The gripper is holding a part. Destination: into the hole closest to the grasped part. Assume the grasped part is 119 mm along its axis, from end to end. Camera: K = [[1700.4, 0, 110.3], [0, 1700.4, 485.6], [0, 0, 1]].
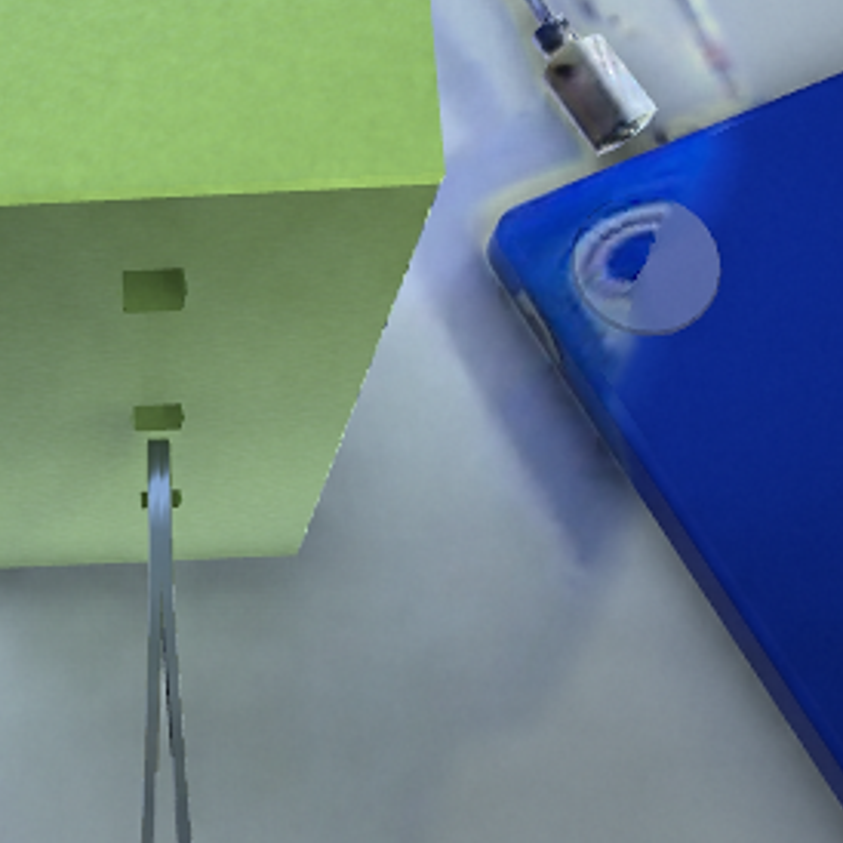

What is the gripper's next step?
Tilt the part's tail end 8° away from the camera, pivoting on its leading end. Shift the part 1.8 mm away from the camera. Then push it straight in.
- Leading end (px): (158, 443)
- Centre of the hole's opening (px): (157, 418)
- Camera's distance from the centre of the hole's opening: 16.9 cm
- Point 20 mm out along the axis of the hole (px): (166, 617)
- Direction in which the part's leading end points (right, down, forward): [-0.01, -0.94, 0.35]
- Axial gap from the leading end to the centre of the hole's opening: 3.1 mm
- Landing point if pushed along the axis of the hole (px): (157, 413)
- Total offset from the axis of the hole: 1.8 mm
